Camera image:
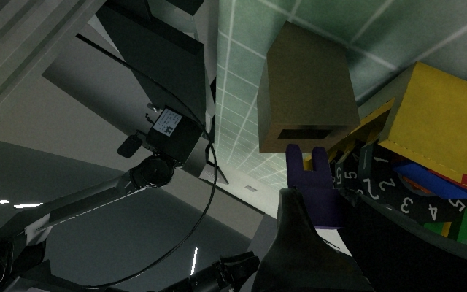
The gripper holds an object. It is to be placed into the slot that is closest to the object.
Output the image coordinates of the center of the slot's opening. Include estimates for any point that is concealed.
[304, 134]
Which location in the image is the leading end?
[305, 146]
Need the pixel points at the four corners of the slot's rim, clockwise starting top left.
[282, 129], [333, 129], [323, 139], [277, 138]
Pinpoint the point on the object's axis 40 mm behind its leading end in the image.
[314, 213]
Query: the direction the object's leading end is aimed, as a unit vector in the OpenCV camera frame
[0.03, -0.90, 0.44]
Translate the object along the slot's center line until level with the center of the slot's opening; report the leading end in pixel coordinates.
[304, 138]
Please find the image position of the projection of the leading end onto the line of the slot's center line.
[305, 142]
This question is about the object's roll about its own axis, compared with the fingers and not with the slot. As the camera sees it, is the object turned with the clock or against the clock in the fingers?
with
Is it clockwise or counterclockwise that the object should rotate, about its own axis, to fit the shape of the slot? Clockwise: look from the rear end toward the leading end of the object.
Counterclockwise
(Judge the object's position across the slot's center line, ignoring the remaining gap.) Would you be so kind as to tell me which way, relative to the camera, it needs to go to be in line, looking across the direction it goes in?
Toward the camera
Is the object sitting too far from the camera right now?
Yes
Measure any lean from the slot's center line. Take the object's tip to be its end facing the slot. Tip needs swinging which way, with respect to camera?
Toward the camera.
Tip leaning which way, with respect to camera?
Away from the camera.
